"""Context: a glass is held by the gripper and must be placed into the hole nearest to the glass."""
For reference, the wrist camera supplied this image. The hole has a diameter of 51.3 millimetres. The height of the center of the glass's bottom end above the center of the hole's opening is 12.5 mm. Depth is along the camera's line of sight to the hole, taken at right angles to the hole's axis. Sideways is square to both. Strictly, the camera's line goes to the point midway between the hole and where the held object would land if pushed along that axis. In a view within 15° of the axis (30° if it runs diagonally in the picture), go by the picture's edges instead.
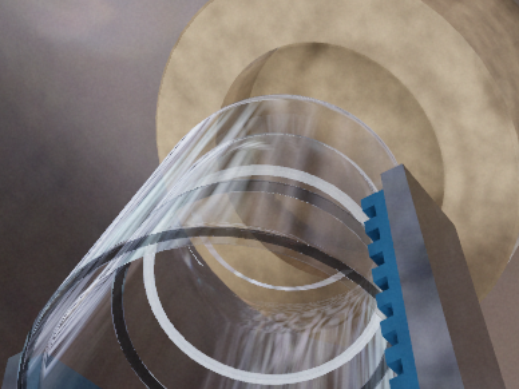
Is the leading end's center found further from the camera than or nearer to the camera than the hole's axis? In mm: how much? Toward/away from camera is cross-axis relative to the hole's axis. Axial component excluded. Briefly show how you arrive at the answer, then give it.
Leading end at (287, 204), hole at (325, 164)
Gap along the axis ≈ 12.5 mm
Pushed straight in, it lands at (315, 180)
Its miss has a component of 17.0 px further from the camera
Scale that way ≈ 4.09 px/mm
Offset = 17.0 / 4.09 = 4.2 mm
Answer: Further, 4.2 mm
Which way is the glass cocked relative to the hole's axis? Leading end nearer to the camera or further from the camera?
Further
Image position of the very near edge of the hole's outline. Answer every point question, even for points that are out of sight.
(410, 91)
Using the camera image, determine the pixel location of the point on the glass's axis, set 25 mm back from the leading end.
(267, 275)
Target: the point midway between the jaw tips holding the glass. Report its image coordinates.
(229, 298)
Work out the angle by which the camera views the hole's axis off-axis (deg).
34°
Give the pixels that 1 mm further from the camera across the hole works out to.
4.1
